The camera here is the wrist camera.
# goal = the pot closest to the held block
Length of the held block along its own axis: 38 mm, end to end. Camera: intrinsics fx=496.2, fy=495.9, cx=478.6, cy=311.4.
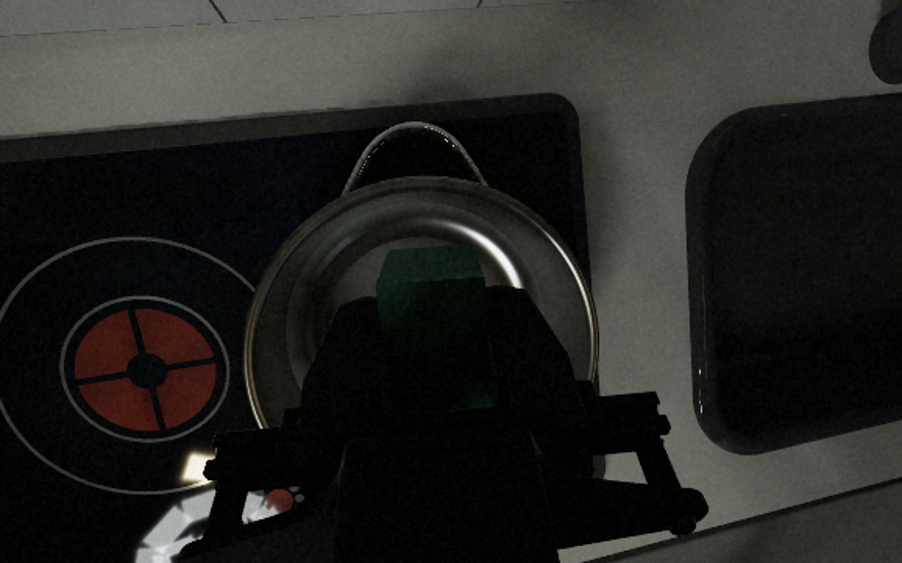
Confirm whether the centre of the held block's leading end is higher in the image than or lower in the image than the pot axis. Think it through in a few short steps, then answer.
Leading end at (435, 302), pot at (433, 360)
Gap along the axis ≈ 6.2 mm
Pushed straight in, it lands at (433, 299)
Its miss has a component of 60.7 px toward the top of the picture
Scale that way ≈ 2.9 px/mm
Offset = 60.7 / 2.9 = 20.9 mm
Final answer: higher
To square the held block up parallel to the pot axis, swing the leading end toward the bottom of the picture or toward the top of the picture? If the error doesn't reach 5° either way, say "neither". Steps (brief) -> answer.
Leading end at (435, 302)
30 mm back along its center line: (436, 338)
If it were straight, that would be at (449, 319)
The difference has a component of 18.3 px toward the bottom of the picture
At about 3.7 px/mm, that's 18.3 / 3.7 = 4.9 mm
Its rear end leans asin(4.9 / 30) = 9° that way, so its leading end points toward the top of the picture
Final answer: down
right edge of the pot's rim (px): (591, 351)
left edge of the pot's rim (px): (252, 370)
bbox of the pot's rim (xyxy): [251, 187, 590, 515]
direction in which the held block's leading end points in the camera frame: [-0.09, -0.34, 0.94]
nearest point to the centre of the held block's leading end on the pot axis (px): (436, 365)
